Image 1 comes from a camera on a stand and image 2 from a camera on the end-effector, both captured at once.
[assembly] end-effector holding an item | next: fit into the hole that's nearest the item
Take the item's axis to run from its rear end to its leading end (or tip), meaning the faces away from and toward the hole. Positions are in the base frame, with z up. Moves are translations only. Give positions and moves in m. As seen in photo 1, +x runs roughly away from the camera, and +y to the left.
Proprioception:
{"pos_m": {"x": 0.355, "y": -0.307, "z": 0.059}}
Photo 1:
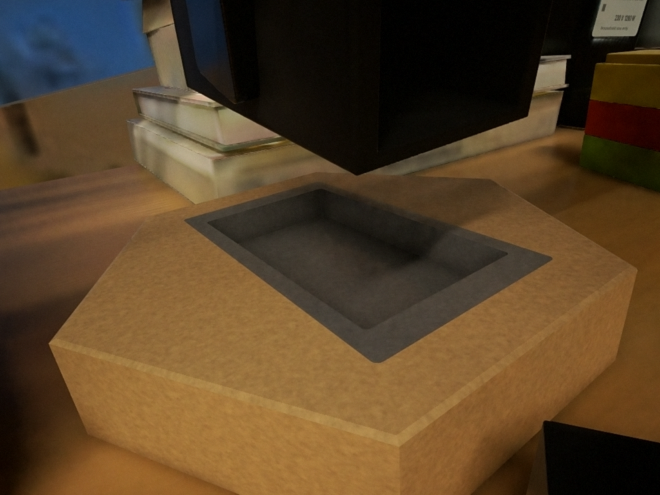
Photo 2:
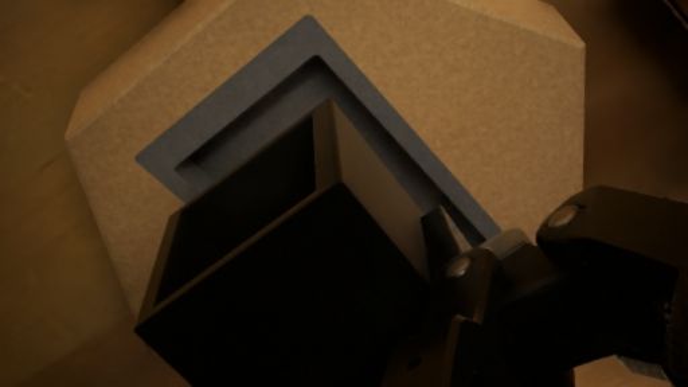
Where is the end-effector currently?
{"x": 0.355, "y": -0.307, "z": 0.059}
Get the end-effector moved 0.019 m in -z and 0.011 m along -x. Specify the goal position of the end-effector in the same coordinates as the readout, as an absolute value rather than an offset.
{"x": 0.344, "y": -0.307, "z": 0.040}
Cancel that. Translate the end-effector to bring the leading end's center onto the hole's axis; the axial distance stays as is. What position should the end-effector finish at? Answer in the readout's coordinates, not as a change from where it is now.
{"x": 0.363, "y": -0.306, "z": 0.059}
